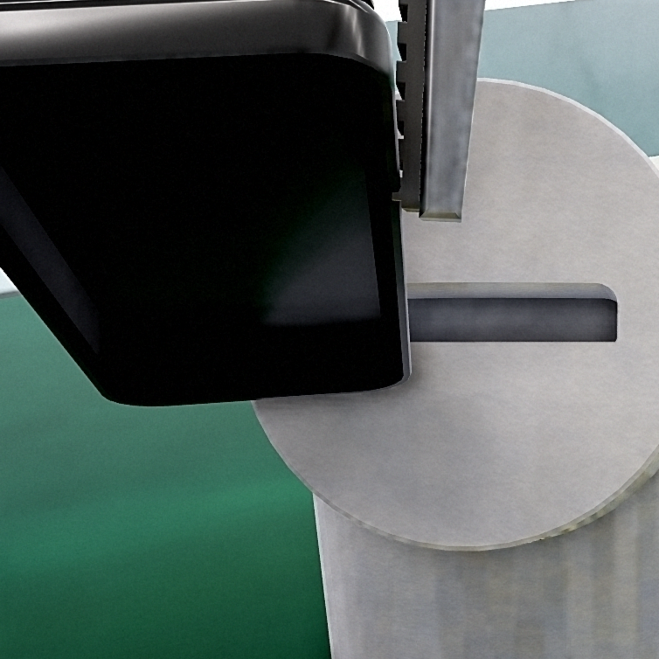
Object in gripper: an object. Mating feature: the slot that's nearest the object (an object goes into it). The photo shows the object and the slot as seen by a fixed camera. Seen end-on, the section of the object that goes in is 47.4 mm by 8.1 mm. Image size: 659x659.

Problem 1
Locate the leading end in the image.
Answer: (262, 377)

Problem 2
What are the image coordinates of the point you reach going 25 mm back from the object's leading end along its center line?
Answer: (243, 330)

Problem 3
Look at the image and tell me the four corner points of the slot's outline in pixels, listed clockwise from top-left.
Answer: (317, 283), (617, 281), (617, 341), (316, 342)

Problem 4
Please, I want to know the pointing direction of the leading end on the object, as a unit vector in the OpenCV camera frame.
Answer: [-0.08, 0.25, 0.96]

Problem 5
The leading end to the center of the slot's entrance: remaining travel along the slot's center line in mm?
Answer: Hard to tell when looking along the axis: about 0 to 18 mm. A side view would settle it.

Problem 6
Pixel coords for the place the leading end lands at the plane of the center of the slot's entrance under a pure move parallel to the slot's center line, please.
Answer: (270, 380)

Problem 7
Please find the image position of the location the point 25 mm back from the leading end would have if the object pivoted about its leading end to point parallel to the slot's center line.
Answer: (210, 365)

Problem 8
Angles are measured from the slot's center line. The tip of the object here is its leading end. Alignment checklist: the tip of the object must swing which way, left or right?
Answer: right

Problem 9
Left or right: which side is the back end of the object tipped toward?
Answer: Right

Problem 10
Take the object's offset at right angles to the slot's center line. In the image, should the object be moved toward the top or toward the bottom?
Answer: Top

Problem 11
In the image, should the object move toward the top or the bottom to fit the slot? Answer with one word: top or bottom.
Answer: top

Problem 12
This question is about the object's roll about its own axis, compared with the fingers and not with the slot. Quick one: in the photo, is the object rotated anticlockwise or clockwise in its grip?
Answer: It's rotated anticlockwise in its grip.

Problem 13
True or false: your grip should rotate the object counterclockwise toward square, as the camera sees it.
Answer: False

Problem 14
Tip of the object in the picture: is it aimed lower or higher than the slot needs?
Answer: lower

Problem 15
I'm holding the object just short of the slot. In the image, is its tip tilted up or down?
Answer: Down

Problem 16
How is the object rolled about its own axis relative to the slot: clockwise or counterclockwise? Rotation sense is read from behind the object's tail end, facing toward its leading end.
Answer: Counterclockwise

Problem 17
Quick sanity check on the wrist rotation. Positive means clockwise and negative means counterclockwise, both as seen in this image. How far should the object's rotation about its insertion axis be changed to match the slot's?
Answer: 6°
